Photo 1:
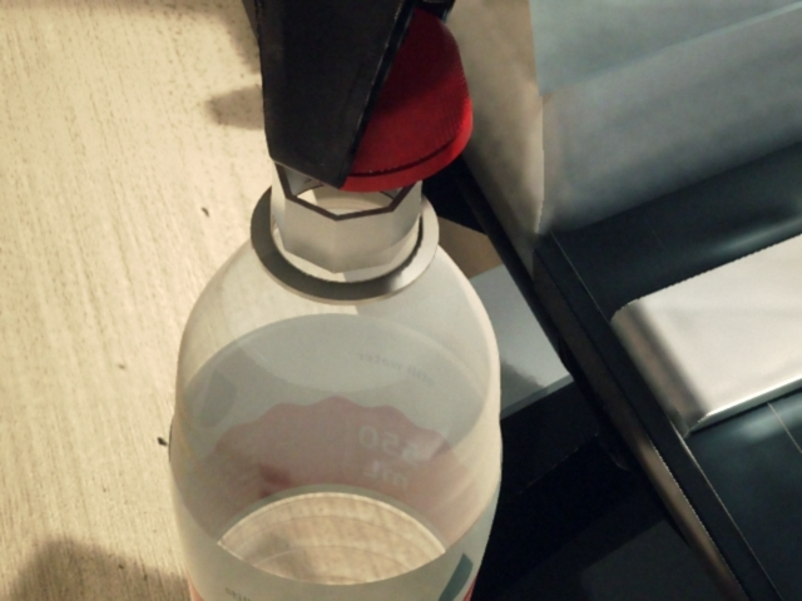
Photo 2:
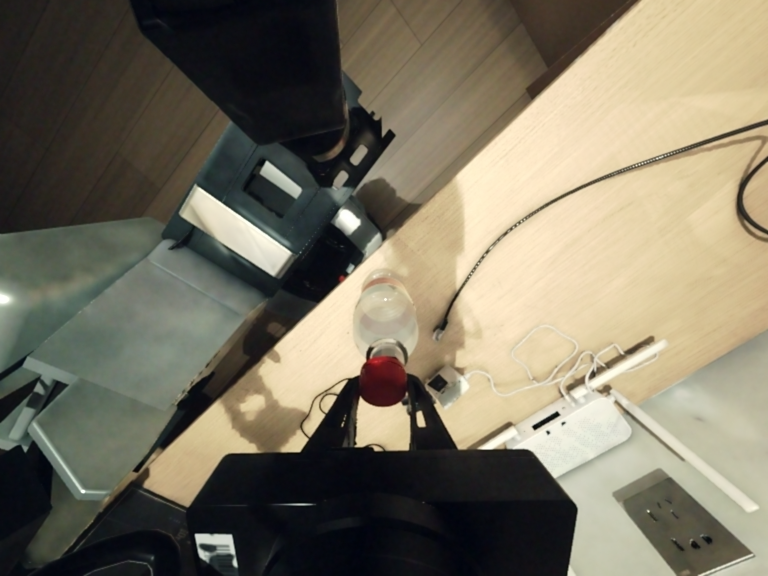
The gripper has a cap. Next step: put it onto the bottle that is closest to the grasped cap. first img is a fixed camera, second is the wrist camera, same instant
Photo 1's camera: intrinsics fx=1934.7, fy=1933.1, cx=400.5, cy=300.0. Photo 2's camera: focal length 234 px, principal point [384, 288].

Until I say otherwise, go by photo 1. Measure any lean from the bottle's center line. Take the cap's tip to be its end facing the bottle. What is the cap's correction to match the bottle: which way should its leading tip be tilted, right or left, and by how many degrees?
Left, 12 degrees
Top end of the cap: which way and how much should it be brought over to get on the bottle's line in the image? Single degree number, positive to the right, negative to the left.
12°
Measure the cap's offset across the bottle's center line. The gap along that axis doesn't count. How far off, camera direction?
1.1 mm too far from the camera.
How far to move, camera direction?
1.1 mm toward the camera.
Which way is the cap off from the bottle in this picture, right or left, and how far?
Right, 5.7 mm
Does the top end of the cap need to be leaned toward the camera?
Yes
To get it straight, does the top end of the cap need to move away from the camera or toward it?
Toward
